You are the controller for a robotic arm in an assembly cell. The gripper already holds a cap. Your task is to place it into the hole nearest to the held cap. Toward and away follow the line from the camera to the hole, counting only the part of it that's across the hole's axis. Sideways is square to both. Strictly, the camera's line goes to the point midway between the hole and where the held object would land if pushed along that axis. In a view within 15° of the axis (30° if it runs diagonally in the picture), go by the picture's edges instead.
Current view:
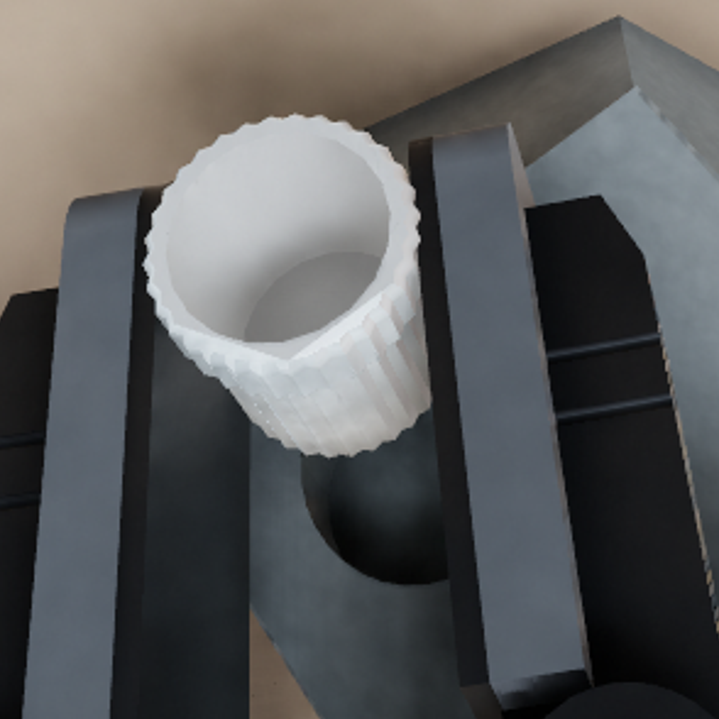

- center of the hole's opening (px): (411, 465)
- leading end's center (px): (343, 351)
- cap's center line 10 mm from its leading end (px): (309, 288)
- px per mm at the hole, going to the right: 13.3
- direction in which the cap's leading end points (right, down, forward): [0.22, 0.60, 0.77]
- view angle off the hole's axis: 17 degrees
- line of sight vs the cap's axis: 28 degrees
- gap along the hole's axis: 15.6 mm
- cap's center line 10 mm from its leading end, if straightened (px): (315, 303)
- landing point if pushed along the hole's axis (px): (382, 414)
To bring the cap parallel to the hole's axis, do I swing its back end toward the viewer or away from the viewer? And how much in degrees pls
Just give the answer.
7 degrees toward
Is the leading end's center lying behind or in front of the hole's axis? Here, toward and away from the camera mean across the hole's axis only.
behind
